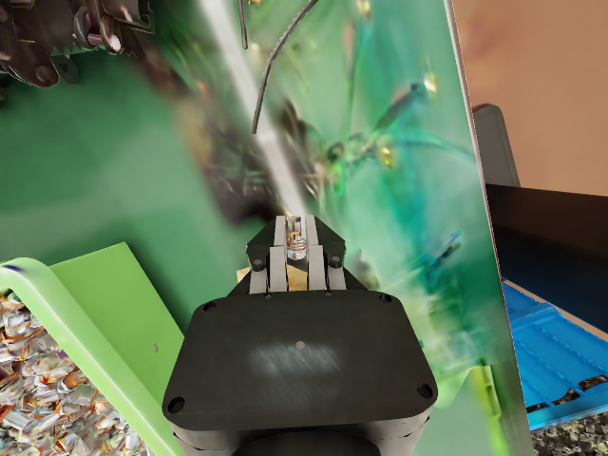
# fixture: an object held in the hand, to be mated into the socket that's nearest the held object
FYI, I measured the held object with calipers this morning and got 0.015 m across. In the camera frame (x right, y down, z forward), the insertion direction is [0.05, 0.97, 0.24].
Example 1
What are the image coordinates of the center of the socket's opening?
[287, 282]

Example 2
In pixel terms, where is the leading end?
[296, 256]

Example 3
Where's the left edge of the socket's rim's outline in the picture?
[277, 283]

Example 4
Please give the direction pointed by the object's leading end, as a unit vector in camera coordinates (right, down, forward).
[0.05, 0.97, 0.24]

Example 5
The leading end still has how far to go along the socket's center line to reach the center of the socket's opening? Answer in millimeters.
24.7 mm

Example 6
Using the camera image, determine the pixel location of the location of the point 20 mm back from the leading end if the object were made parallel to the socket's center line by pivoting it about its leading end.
[295, 231]

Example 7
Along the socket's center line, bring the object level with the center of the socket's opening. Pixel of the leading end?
[298, 286]

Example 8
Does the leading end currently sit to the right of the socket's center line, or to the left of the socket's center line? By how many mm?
8.9 mm right

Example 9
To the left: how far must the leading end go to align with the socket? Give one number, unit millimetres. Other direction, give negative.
8.9

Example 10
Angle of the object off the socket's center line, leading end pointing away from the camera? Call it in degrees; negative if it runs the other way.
0

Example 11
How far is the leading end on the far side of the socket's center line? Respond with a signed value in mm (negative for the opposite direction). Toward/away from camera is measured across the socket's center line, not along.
-8.8
